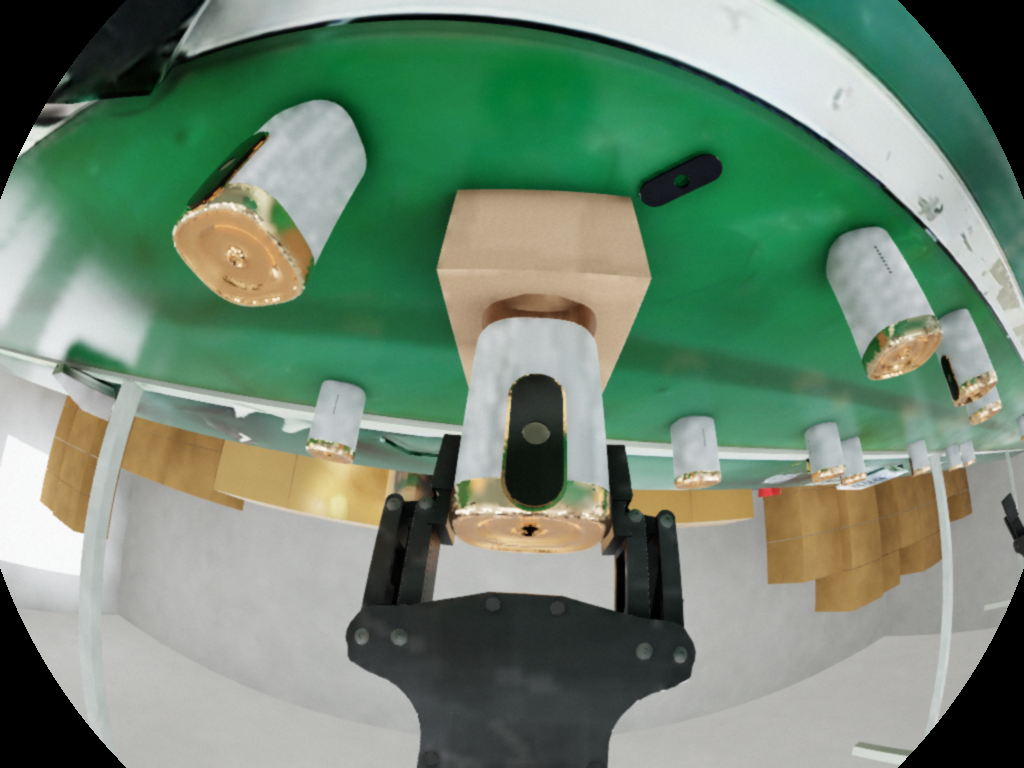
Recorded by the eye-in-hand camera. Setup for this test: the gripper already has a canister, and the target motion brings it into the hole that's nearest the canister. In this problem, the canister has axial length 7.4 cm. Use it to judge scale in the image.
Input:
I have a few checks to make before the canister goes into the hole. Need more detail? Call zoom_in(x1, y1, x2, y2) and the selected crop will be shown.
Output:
zoom_in(310, 160, 780, 630)
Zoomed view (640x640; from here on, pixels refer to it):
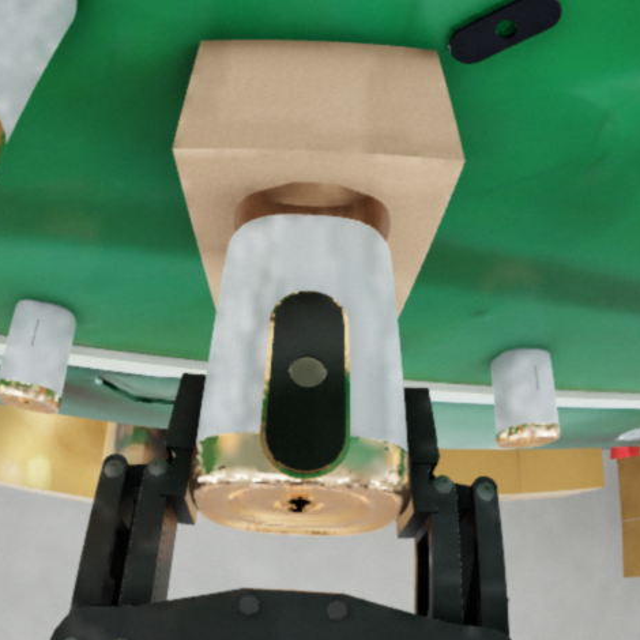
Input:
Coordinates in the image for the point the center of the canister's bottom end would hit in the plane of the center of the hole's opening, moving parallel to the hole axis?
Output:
(309, 223)
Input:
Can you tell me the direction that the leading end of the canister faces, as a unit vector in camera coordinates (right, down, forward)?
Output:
[0.06, -0.79, 0.61]
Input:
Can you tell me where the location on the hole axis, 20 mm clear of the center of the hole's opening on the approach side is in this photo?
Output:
(310, 288)
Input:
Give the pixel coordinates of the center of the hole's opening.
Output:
(311, 236)
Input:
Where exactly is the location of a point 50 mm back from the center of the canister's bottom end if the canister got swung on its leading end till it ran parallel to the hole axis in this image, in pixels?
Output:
(302, 433)
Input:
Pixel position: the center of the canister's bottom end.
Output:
(307, 271)
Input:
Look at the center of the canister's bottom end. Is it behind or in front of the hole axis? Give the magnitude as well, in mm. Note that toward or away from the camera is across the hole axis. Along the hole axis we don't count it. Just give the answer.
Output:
in front, 7 mm
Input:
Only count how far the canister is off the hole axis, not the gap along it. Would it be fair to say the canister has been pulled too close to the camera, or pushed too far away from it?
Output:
pulled
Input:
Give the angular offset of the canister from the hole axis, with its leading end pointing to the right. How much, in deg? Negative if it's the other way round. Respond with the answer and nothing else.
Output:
0
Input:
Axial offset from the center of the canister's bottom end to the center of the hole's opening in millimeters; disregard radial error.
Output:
18 mm
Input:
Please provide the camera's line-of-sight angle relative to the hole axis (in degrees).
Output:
56°
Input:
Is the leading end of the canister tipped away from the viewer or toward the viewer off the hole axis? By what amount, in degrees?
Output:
away, 11°
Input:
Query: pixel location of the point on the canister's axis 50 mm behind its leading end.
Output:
(302, 421)
